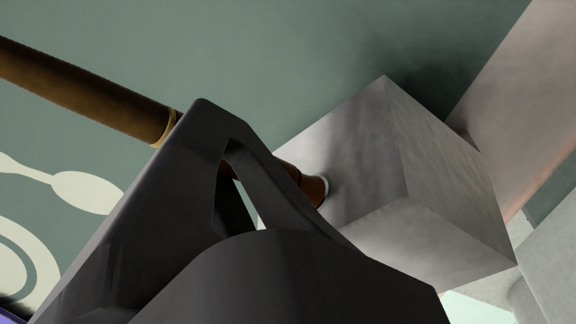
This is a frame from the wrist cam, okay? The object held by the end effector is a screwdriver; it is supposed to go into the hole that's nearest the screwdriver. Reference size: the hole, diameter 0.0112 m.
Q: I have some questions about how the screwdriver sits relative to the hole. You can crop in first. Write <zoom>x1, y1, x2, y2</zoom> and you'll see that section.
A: <zoom>280, 140, 380, 240</zoom>
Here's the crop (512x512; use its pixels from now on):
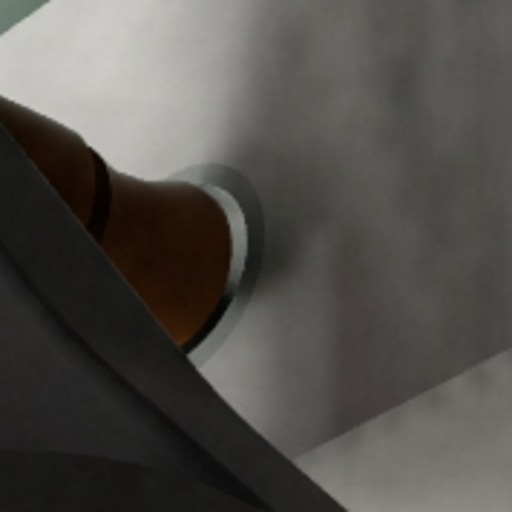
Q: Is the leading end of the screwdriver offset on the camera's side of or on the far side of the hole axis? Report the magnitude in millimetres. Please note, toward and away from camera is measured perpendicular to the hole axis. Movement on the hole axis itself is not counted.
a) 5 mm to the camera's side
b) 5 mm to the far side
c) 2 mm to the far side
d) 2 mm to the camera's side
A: a
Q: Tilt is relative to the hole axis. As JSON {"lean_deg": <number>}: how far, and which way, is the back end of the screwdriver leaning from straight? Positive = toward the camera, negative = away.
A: {"lean_deg": 3.6}
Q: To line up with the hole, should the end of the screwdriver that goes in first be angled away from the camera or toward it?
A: toward
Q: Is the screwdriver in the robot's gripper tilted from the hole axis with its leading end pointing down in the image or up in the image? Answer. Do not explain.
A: Up
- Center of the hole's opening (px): (173, 276)
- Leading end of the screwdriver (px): (173, 273)
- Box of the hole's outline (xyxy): [104, 185, 246, 369]
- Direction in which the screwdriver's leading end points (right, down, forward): [0.72, 0.34, 0.60]
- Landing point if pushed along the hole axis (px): (225, 301)
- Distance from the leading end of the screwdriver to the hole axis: 5 mm
